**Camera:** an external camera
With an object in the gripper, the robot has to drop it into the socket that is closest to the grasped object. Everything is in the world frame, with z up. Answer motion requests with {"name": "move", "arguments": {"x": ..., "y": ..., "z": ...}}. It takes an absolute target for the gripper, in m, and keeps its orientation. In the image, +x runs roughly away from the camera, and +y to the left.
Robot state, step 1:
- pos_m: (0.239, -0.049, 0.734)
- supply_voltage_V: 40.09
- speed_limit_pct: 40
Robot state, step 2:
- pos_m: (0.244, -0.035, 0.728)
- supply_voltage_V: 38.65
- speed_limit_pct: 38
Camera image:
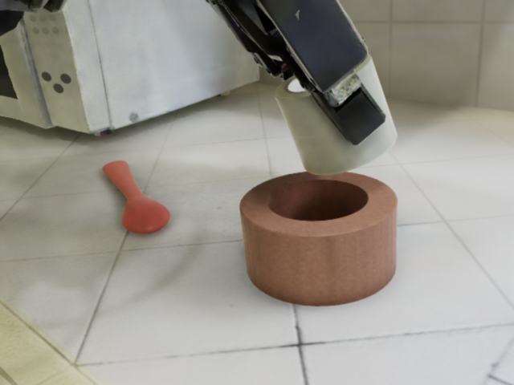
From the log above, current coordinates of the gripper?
(0.244, -0.035, 0.728)
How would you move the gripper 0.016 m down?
{"name": "move", "arguments": {"x": 0.244, "y": -0.035, "z": 0.712}}
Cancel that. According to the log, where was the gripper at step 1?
(0.239, -0.049, 0.734)
